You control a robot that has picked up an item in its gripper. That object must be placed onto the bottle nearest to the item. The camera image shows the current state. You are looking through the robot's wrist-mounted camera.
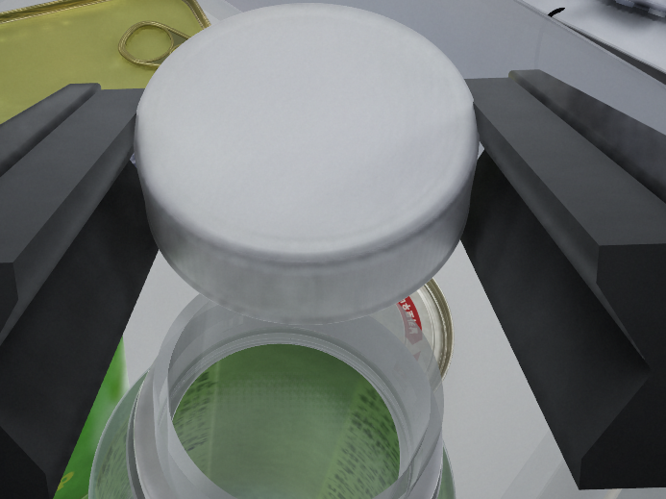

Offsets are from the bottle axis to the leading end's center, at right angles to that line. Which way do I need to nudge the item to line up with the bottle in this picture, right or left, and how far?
Right, 4.1 mm
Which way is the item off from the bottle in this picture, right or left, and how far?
Left, 4.1 mm
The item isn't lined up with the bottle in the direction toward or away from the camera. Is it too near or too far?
Too far
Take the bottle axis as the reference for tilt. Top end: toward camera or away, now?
toward
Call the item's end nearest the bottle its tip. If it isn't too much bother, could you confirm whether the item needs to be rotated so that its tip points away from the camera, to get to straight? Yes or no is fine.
No
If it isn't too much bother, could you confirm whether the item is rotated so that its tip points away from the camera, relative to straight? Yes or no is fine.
Yes
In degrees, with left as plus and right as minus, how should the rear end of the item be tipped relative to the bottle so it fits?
-7°
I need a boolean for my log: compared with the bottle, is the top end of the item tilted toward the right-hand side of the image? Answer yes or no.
no
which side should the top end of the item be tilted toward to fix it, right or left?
right
